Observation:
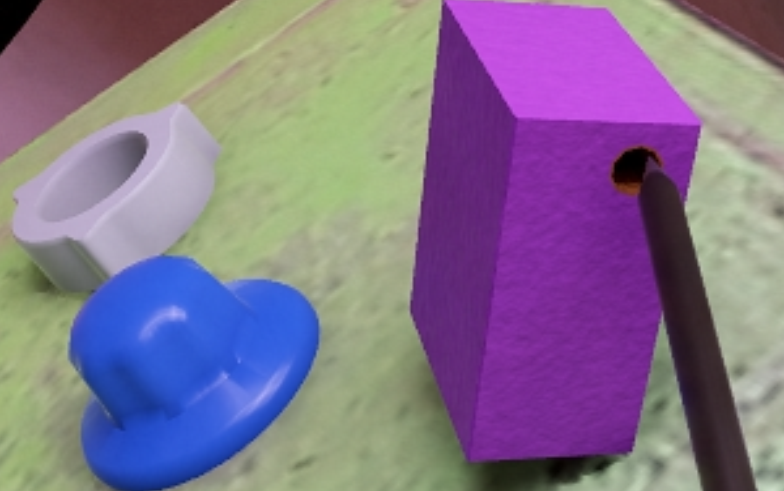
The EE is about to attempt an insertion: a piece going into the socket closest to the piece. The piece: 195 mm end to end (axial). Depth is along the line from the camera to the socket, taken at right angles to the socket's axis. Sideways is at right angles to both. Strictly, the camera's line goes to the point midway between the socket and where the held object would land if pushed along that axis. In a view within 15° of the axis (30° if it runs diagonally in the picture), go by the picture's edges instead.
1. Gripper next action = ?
Tilt the piece's back end 13 degrees right, pivoting on its leading end. Shift the piece 2.7 mm left and 3.3 mm to the far side. Then slide it straight in.
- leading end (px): (648, 154)
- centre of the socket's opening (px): (636, 170)
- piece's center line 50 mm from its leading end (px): (707, 400)
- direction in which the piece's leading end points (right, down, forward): [-0.15, -0.69, 0.71]
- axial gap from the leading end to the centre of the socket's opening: 3.7 mm
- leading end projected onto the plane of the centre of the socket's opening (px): (640, 143)
